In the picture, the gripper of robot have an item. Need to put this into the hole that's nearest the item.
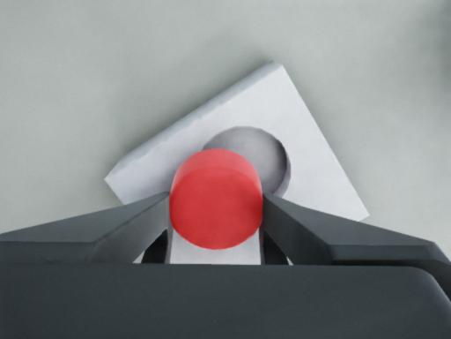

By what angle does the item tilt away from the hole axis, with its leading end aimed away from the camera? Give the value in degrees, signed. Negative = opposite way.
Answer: -6
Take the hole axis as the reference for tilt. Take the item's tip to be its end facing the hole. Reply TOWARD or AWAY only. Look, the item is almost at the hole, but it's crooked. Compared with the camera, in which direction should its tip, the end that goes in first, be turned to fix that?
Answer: AWAY
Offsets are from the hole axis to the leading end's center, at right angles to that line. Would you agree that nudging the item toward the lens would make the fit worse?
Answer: No
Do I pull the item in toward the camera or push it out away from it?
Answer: Pull it in toward the camera, 4 mm.
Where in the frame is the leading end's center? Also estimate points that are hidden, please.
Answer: [216, 189]
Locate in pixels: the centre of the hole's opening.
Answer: [243, 173]
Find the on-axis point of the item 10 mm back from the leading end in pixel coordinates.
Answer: [216, 203]
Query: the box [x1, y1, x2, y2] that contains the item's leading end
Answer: [172, 148, 260, 227]
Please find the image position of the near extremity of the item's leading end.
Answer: [213, 148]
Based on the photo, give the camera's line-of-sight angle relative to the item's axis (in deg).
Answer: 27
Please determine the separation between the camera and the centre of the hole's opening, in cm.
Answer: 14.7 cm
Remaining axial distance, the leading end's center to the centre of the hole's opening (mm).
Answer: 4 mm
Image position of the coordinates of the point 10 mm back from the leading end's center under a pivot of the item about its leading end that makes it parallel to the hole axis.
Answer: [216, 200]
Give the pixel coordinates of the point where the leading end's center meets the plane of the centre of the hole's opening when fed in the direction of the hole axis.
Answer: [216, 185]
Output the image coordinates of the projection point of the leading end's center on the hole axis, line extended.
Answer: [243, 177]
